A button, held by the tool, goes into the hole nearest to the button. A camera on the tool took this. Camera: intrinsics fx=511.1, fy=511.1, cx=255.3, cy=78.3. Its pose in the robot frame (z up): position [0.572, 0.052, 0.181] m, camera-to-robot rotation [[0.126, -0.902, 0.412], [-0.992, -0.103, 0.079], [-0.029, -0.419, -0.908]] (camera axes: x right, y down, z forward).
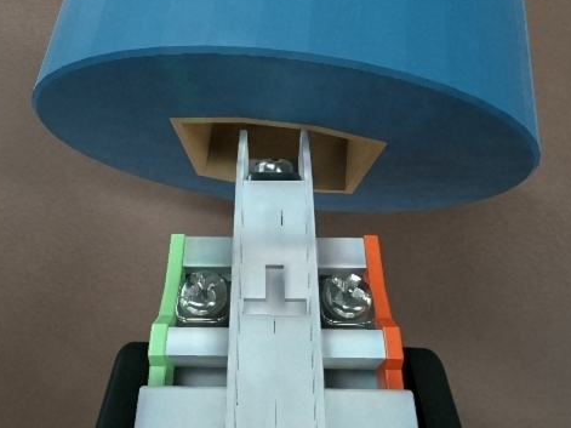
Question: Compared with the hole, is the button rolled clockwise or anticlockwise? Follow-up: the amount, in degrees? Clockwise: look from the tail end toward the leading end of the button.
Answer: 1° anticlockwise
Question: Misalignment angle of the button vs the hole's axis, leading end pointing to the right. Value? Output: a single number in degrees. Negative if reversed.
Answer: -6
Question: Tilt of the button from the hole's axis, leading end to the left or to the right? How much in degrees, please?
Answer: 6° left
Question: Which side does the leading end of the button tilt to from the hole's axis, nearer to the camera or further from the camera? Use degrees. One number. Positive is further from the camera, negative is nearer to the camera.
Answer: +14
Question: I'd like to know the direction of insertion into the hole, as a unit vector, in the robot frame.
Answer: [1.00, 0.00, 0.00]
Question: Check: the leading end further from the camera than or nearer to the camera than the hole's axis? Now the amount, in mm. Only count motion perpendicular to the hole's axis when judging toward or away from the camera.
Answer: 8.5 mm nearer
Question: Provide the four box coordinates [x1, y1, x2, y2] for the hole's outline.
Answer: [181, 122, 373, 190]
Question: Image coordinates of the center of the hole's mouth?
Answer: (275, 161)
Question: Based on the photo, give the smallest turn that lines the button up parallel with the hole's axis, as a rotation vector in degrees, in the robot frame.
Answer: [0, -14, -7]
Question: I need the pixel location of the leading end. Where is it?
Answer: (273, 177)
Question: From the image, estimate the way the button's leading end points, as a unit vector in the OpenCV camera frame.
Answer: [0.02, -0.78, 0.63]
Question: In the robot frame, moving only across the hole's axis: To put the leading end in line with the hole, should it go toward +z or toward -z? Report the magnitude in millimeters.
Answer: 8.5 mm -z
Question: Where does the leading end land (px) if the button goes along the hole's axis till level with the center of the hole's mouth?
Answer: (276, 149)
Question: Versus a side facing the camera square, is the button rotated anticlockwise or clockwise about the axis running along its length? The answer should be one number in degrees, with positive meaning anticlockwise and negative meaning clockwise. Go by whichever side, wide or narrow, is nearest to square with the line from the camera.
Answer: 0
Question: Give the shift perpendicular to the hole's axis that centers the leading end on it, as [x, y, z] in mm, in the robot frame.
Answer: [0.0, 0.2, -8.5]
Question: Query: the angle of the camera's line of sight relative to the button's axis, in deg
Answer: 62
